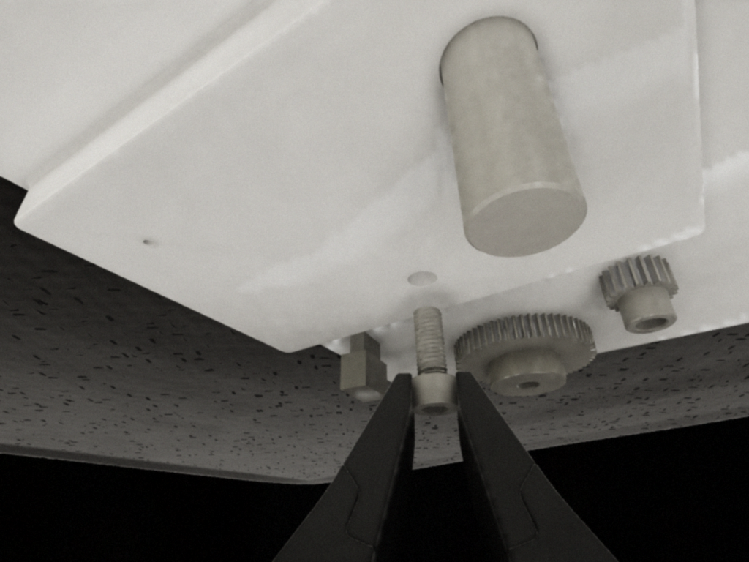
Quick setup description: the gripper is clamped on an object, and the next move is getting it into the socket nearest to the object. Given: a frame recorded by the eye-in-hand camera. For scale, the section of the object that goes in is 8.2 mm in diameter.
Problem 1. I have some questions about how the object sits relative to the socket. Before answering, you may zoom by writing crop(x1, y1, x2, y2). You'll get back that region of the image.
crop(340, 160, 580, 400)
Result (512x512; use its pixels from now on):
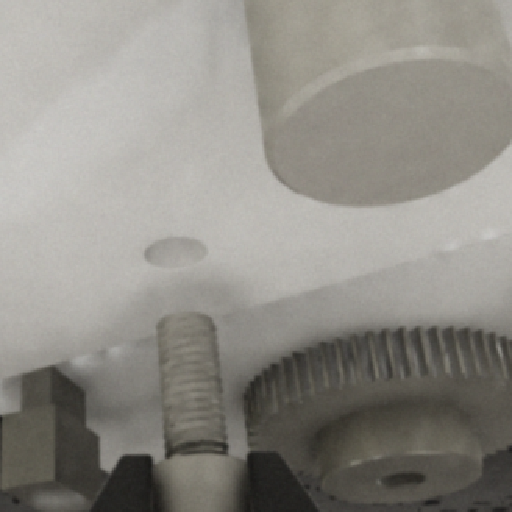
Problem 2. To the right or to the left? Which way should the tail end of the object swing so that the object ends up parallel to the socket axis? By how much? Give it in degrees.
0.3° left
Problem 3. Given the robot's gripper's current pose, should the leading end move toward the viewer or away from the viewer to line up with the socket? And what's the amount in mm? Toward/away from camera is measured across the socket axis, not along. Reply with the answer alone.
2.0 mm away
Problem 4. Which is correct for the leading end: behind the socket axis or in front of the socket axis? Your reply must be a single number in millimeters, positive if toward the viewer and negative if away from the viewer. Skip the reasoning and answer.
2.0
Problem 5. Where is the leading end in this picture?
(185, 325)
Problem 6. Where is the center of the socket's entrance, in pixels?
(175, 254)
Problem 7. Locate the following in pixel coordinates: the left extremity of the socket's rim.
(144, 257)
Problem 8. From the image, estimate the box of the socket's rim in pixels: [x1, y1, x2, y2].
[144, 238, 206, 270]
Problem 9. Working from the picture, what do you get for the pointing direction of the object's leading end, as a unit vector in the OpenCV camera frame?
[-0.02, -0.86, 0.51]
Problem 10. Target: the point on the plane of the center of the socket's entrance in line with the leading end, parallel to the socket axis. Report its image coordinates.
(179, 247)
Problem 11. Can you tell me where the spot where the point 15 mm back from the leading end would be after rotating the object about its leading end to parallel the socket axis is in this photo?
(194, 428)
